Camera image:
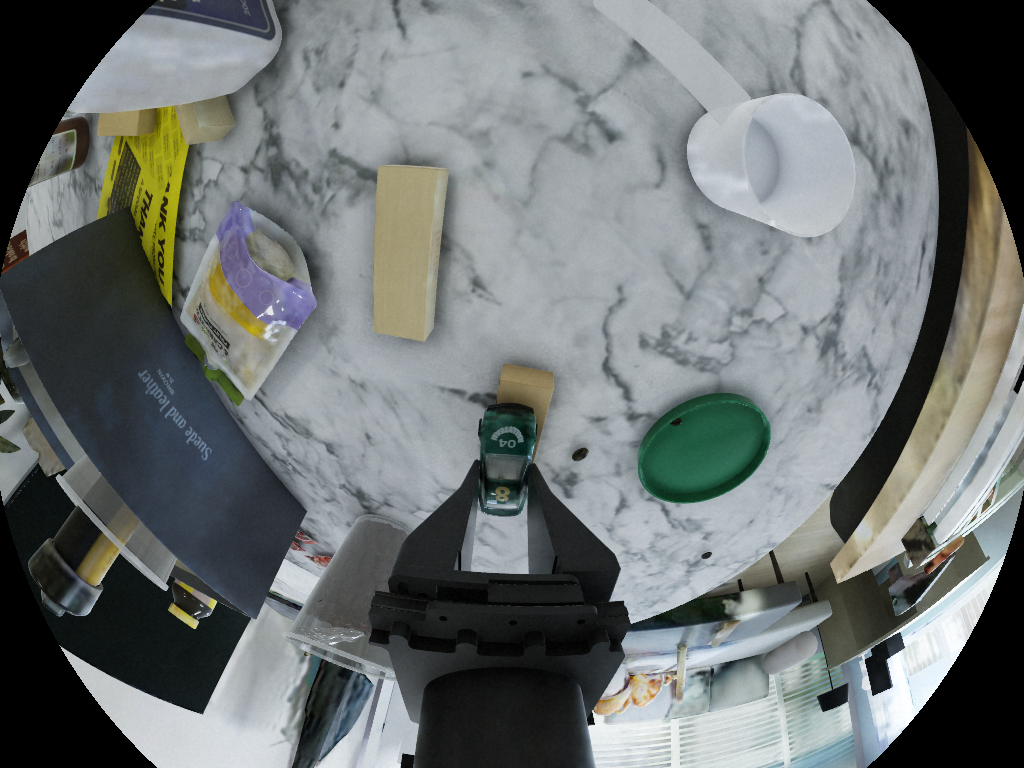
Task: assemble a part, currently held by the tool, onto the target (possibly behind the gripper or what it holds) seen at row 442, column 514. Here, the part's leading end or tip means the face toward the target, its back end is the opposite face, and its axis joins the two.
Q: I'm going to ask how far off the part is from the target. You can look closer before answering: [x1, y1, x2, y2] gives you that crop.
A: [380, 340, 580, 540]
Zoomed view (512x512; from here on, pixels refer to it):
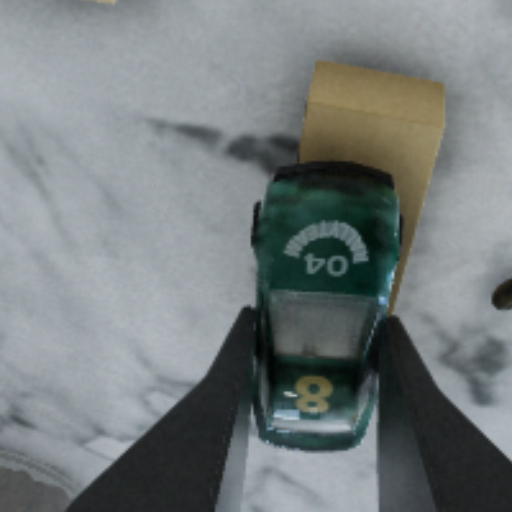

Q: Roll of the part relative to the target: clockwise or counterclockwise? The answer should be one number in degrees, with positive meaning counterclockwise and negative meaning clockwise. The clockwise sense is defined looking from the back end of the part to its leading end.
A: 4

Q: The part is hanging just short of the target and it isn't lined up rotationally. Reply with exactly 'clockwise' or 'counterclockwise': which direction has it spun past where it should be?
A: counterclockwise

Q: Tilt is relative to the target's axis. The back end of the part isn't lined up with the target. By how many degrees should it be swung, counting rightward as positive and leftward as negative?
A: -6°

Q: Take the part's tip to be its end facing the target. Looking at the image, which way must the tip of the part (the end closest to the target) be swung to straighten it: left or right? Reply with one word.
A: right
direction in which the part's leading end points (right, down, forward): [-0.01, -0.54, 0.84]
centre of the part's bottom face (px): [320, 285]

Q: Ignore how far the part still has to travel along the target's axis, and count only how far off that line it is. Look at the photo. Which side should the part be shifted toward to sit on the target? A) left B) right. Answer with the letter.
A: B

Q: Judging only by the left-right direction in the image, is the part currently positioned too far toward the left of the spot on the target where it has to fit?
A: Yes
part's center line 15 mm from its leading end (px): [320, 338]
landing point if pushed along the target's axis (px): [322, 272]
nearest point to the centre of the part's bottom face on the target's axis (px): [342, 274]

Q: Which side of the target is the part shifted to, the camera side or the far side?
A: The far side, 4.1 mm.

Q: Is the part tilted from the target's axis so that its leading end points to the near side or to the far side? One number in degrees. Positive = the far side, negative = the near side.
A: 3

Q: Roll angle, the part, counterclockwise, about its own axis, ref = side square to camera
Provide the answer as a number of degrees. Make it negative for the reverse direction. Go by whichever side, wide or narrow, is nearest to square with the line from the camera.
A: -3
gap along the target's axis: 3.6 mm
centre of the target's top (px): [343, 261]
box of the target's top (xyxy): [264, 98, 447, 384]
